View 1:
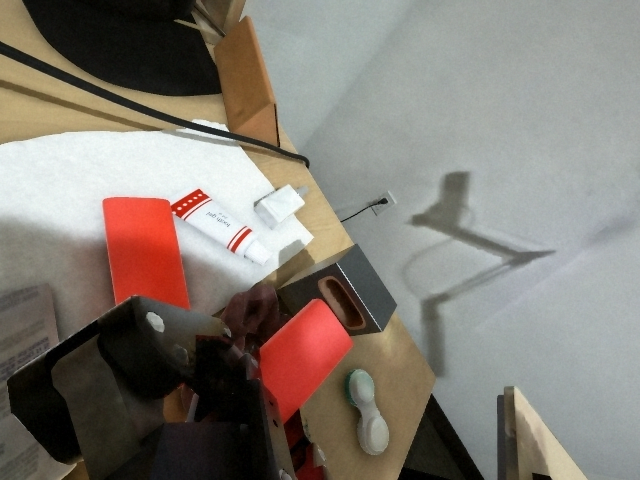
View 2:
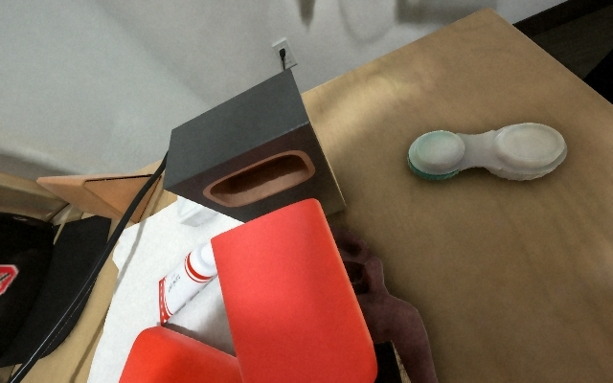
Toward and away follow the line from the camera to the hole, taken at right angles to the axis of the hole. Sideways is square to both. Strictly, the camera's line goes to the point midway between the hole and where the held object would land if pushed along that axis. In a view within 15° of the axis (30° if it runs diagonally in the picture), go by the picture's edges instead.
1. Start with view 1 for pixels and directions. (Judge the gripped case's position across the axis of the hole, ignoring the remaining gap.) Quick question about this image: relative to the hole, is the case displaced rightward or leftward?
It's displaced rightward.
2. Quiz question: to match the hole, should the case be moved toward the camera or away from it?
Away from it
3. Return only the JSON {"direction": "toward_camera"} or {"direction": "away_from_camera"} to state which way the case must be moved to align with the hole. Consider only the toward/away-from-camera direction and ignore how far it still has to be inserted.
{"direction": "away_from_camera"}
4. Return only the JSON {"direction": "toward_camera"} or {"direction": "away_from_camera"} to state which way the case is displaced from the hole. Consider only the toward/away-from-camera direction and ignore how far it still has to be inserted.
{"direction": "toward_camera"}
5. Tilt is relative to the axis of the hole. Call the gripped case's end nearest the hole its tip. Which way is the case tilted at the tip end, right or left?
Right
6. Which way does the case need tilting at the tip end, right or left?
Left
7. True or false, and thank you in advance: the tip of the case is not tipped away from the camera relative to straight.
True
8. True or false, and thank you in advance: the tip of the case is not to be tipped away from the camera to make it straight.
False
